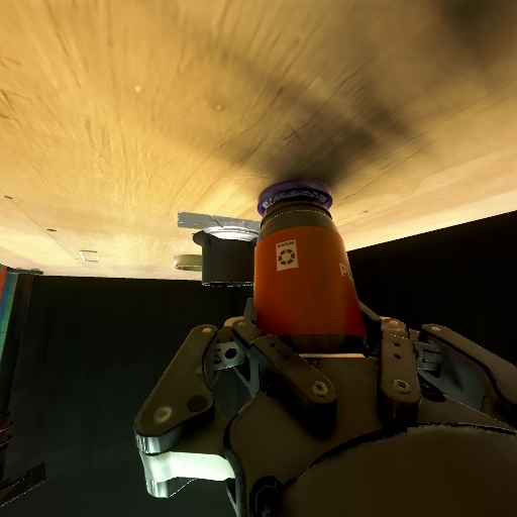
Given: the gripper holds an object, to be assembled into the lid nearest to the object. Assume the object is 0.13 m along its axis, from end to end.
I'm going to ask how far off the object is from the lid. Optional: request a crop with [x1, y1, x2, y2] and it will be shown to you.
[180, 120, 430, 370]
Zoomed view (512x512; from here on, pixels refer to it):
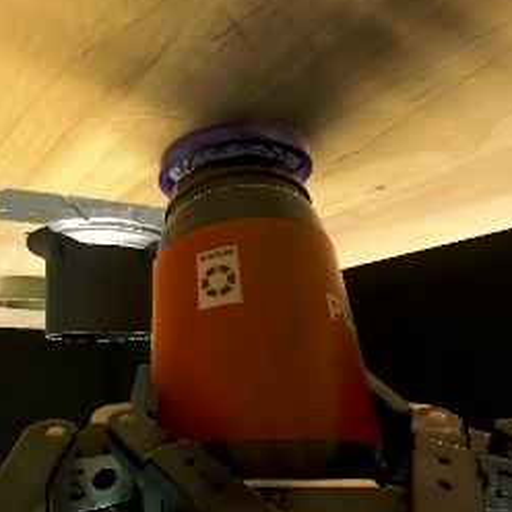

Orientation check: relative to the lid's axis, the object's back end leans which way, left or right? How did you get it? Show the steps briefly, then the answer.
Leading end at [234, 202]
50 mm back along its center line: [245, 304]
If it were straight, that would be at [241, 315]
The difference has a component of 4.2 px right
At about 2.53 px/mm, that's 4.2 / 2.53 = 1.7 mm
Its back end leans asin(1.7 / 50) = 2° that way, so its leading end points left
=> Right

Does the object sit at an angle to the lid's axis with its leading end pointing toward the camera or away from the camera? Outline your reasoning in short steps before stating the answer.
If it were straight, the object would be seen about 68° from end-on
It's seen about 51° from end-on
Its back end leans 68 - 51 = 17° toward the camera, so its leading end points away from the camera
=> Away

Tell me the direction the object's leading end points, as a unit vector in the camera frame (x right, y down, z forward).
[0.00, -0.88, 0.48]

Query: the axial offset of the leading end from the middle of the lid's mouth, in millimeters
10.0 mm

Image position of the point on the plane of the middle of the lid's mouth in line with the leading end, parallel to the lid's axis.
[233, 181]

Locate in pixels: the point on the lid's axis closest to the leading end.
[234, 201]
